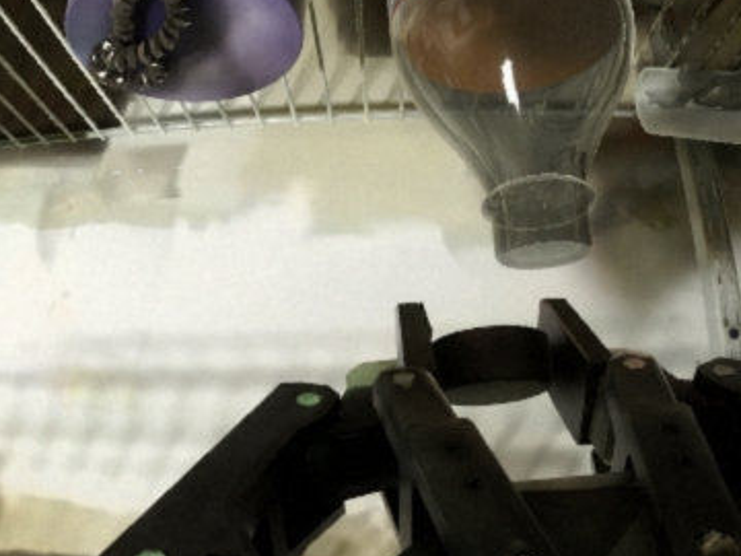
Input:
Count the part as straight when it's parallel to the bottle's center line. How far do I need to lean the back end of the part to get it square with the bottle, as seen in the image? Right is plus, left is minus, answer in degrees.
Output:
-2°

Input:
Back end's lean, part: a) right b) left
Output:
a

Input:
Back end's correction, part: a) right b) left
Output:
b

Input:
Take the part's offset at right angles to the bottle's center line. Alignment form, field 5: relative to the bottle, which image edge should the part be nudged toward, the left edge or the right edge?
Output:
Right edge

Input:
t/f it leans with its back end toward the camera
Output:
true

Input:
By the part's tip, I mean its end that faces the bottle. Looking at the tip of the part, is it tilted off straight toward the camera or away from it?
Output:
Away

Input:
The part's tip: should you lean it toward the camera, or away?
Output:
toward

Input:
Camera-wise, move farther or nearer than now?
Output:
Nearer

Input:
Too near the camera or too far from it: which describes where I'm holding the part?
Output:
Too far from it.

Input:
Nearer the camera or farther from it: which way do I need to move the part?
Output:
Nearer the camera.
